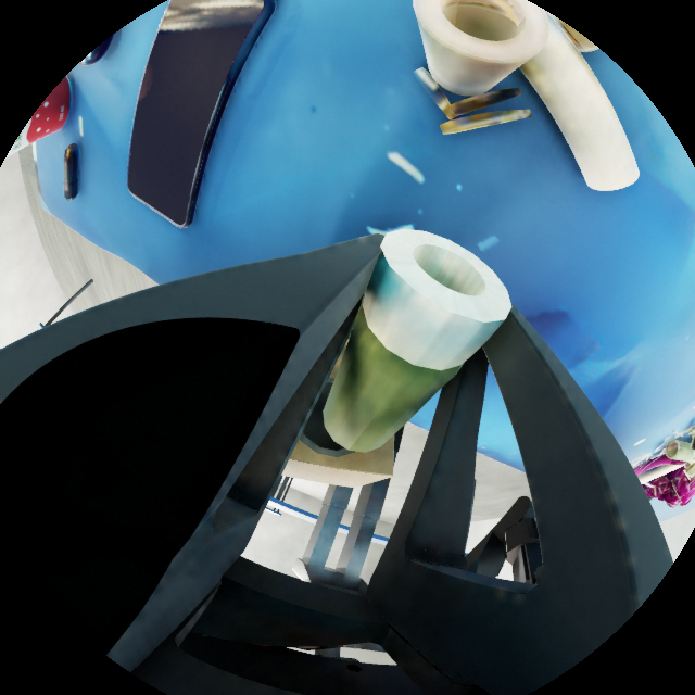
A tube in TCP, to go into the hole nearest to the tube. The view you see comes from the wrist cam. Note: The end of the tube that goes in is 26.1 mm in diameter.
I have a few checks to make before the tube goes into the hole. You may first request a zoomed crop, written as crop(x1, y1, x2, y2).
crop(250, 180, 630, 560)
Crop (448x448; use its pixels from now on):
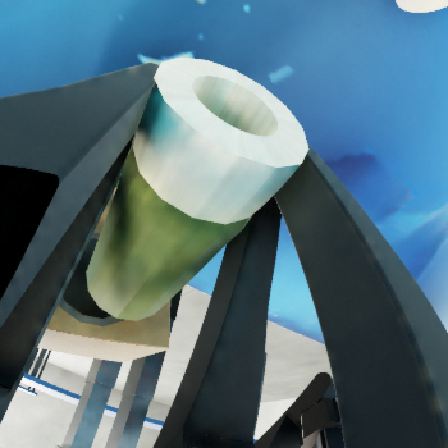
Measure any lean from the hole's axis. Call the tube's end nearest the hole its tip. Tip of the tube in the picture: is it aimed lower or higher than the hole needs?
lower
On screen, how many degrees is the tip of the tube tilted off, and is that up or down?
3°, down
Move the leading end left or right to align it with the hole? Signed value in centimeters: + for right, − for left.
-0.7
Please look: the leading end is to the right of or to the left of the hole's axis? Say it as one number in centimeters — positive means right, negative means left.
+0.7
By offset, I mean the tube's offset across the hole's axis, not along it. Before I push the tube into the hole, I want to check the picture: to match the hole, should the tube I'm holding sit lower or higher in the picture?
higher
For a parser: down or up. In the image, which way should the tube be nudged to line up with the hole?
up
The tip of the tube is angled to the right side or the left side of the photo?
It is angled to the right side.
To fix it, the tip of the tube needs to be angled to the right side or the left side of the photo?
It needs to be angled to the left side.
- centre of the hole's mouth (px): [97, 276]
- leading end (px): [128, 279]
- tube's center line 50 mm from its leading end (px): [200, 164]
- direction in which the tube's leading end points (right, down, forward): [-0.23, 0.61, 0.76]
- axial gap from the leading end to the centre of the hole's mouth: 0.8 cm
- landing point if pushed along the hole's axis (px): [118, 288]
